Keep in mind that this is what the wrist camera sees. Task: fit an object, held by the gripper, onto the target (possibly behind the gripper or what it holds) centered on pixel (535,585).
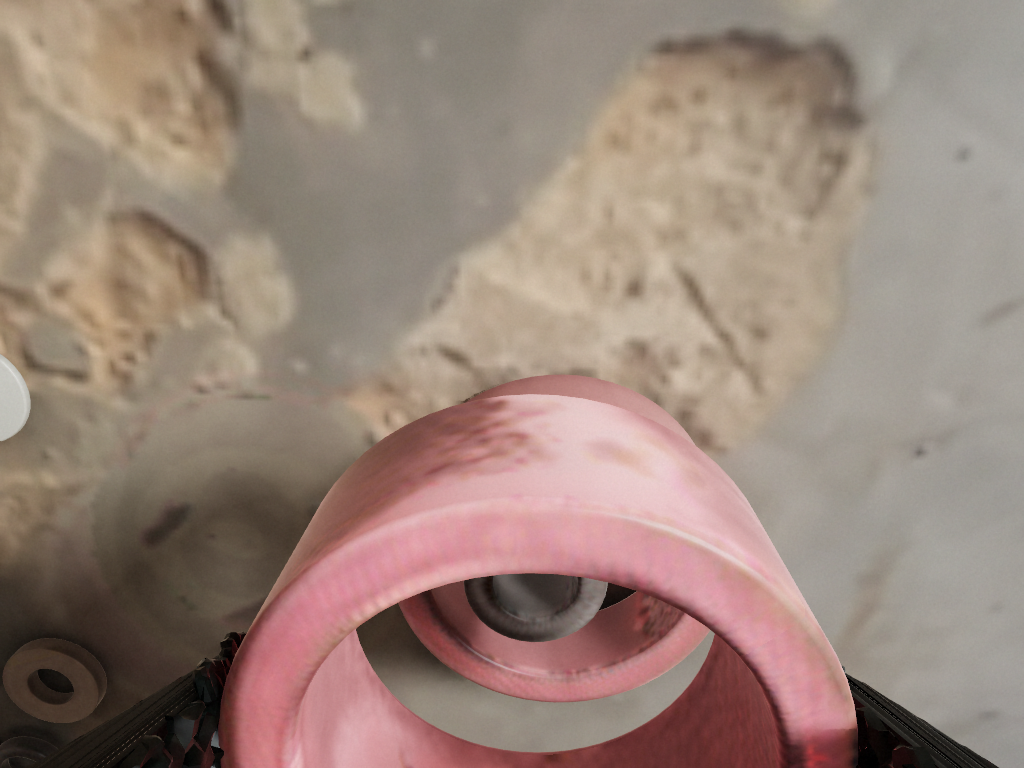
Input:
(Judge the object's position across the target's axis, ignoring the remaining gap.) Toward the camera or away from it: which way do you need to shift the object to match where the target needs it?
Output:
Away
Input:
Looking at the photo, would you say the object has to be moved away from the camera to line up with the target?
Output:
Yes
